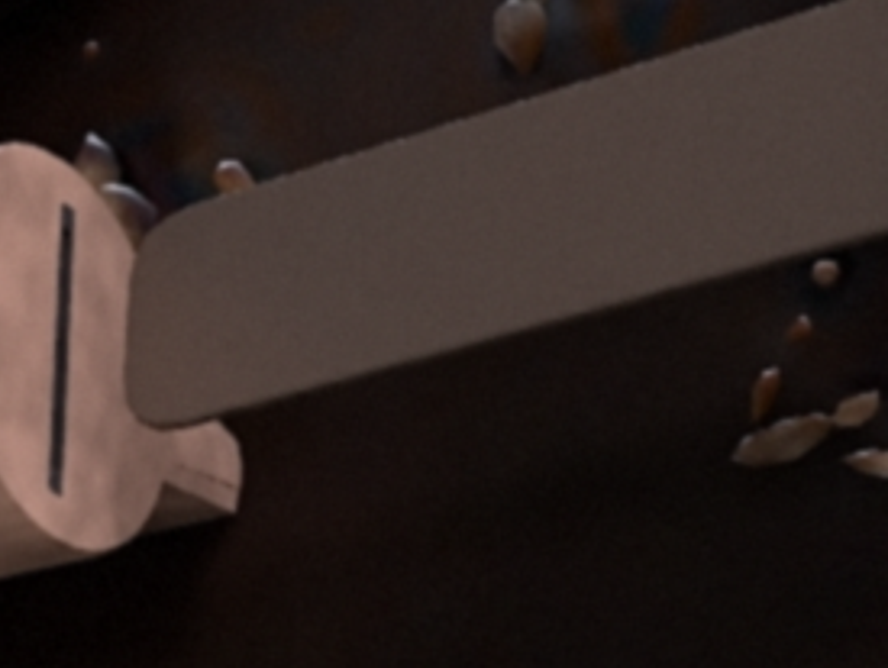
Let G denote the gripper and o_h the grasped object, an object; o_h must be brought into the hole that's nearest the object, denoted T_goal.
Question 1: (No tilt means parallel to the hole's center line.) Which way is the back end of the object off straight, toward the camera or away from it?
Away from the camera, by 3°.
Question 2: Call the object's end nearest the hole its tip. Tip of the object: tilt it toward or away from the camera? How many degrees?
Away, 3°
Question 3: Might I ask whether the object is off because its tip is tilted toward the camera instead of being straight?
Yes
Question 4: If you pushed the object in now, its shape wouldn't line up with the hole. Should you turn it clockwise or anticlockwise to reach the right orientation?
Turn it anticlockwise.
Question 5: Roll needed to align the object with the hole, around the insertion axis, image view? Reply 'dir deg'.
ccw 6
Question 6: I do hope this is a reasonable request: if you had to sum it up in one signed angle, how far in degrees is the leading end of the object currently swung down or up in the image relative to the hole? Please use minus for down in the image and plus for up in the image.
-2°
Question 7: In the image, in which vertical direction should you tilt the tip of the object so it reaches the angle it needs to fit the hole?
Up
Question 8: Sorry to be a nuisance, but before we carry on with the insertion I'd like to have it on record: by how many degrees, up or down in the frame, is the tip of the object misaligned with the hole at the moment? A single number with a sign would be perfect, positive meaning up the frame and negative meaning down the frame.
-2°
